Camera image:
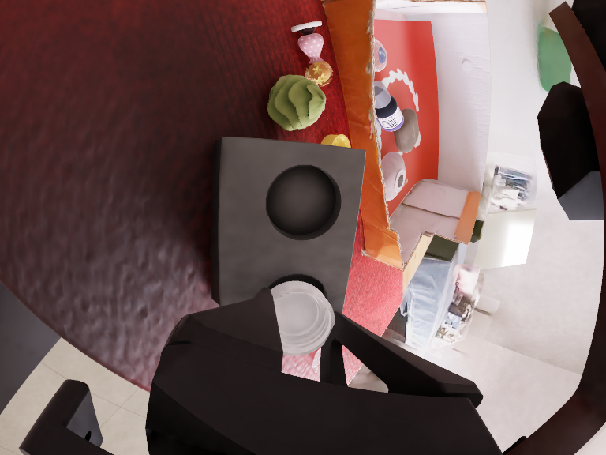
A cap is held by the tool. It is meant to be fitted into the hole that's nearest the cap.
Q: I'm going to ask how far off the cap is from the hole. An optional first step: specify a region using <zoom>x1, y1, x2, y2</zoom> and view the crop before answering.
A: <zoom>220, 260, 340, 380</zoom>
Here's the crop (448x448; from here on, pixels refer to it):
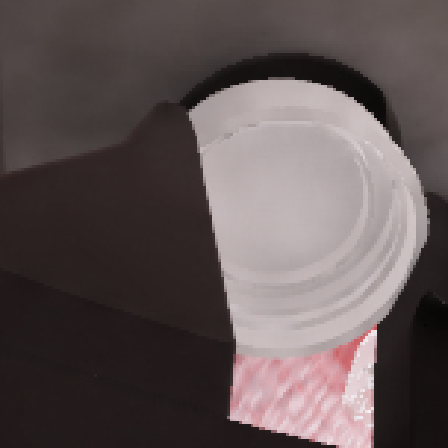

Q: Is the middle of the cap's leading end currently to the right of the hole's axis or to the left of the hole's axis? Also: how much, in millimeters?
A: Left, 2 mm

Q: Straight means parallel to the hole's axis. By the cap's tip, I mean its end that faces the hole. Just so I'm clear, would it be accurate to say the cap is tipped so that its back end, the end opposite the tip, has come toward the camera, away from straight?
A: Yes

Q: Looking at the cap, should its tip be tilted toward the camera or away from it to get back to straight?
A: toward
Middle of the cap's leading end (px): [275, 192]
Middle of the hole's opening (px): [279, 165]
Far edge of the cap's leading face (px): [305, 293]
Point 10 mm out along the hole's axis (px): [292, 206]
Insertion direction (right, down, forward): [-0.18, -0.27, 0.94]
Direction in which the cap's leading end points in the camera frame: [-0.12, -0.13, 0.98]
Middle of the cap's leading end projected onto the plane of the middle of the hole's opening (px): [268, 167]
